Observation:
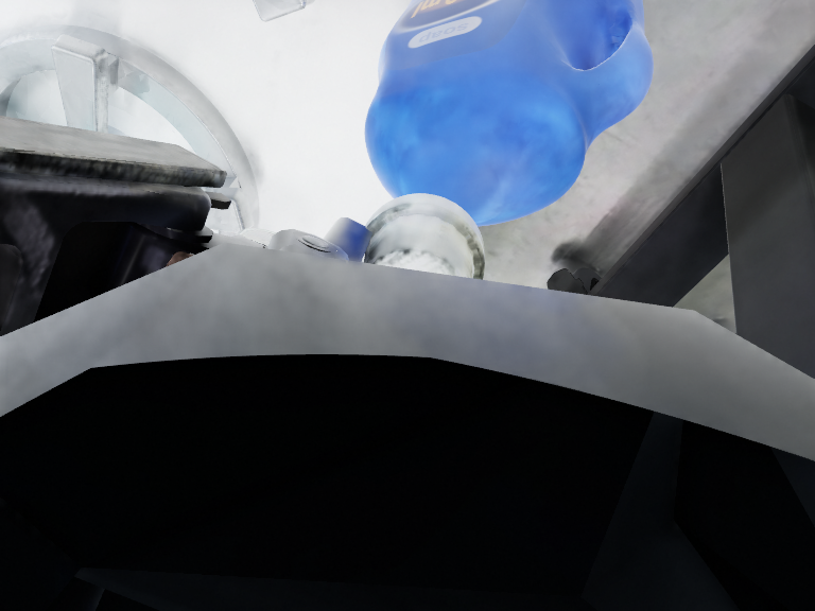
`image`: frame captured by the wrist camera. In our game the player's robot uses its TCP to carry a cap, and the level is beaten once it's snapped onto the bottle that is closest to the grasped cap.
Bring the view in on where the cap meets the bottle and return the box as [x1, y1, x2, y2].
[280, 60, 510, 290]
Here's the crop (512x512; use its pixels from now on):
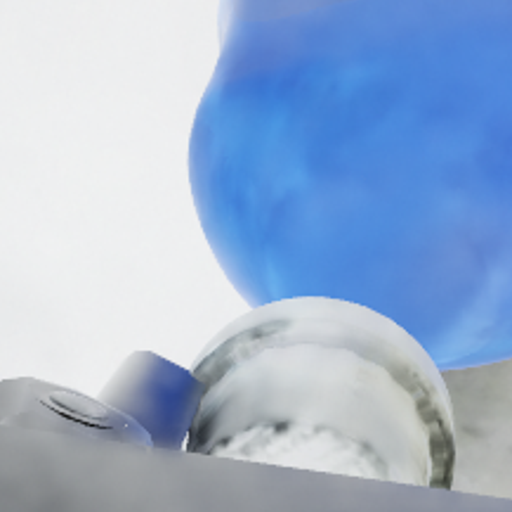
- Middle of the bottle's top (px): (409,288)
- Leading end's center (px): (314,431)
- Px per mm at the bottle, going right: 9.9
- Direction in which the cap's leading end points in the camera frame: [0.08, -0.40, 0.91]
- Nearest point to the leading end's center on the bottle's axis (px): (353,441)
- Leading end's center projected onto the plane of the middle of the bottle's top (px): (374,280)
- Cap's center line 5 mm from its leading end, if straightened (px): (300,466)
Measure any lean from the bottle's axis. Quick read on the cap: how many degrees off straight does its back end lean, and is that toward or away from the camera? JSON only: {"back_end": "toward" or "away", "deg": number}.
{"back_end": "toward", "deg": 20}
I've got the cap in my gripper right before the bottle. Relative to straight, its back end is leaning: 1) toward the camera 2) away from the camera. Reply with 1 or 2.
1
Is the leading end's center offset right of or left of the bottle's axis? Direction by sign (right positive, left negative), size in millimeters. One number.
-3.6
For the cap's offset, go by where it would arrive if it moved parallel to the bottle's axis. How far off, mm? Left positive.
3.6 mm
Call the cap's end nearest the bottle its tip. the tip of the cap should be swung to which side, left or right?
right
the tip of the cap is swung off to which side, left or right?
left
